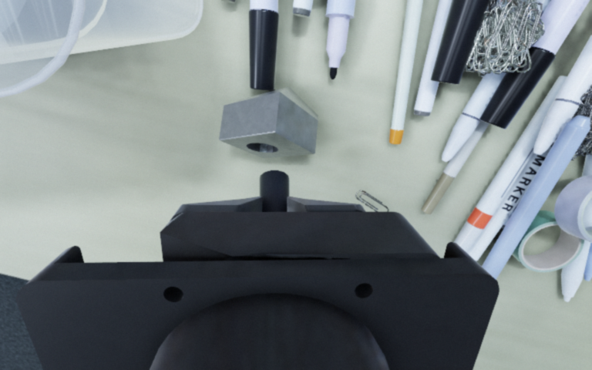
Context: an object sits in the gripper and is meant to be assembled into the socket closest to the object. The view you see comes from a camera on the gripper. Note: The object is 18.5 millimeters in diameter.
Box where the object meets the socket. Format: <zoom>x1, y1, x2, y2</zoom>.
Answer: <zoom>230, 120, 330, 220</zoom>
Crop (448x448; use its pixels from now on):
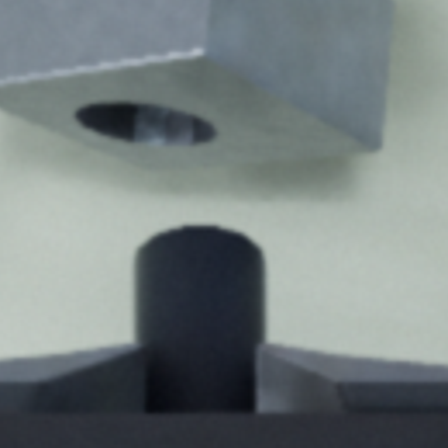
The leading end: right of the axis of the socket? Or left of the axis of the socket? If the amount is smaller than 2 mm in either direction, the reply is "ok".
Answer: right
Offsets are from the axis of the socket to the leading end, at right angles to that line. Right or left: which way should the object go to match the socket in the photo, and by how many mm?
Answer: Left, 9.2 mm
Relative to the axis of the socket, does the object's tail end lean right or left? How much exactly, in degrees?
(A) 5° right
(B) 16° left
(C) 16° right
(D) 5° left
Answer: A
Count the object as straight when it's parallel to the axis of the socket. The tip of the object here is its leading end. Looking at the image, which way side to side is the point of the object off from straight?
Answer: Left
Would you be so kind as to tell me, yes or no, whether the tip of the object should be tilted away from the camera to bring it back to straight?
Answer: No
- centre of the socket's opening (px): (146, 125)
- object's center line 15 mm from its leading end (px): (200, 359)
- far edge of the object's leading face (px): (196, 299)
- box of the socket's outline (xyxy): [74, 102, 216, 145]
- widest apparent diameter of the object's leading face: 135 px
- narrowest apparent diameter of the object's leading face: 75 px
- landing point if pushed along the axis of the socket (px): (212, 141)
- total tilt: 24°
